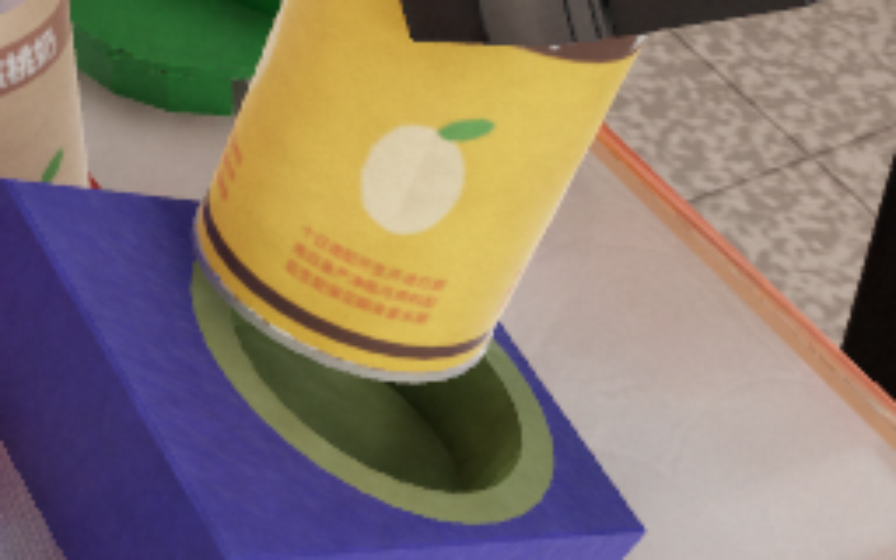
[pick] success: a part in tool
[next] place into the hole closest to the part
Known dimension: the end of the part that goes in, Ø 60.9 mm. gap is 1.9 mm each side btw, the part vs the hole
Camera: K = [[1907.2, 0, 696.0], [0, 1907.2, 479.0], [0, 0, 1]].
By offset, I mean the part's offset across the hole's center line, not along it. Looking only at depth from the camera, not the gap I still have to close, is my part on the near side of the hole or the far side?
It's on the far side.
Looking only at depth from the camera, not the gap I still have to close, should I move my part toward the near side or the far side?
Toward the near side.
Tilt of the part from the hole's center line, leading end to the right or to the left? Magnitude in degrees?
Right, 9°
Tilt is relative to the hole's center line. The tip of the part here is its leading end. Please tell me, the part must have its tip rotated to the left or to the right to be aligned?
To the left.
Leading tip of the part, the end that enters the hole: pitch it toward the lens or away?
Toward the lens
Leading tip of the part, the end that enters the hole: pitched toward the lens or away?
Away
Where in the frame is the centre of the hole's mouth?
(381, 367)
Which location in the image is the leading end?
(345, 278)
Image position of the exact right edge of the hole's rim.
(517, 464)
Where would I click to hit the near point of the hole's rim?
(329, 444)
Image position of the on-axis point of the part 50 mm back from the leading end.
(443, 64)
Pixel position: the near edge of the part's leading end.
(291, 349)
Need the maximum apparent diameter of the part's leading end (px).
320 px
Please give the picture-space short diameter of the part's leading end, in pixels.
163 px
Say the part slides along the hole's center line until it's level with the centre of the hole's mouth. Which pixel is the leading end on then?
(330, 300)
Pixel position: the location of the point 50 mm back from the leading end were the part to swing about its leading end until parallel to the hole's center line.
(483, 84)
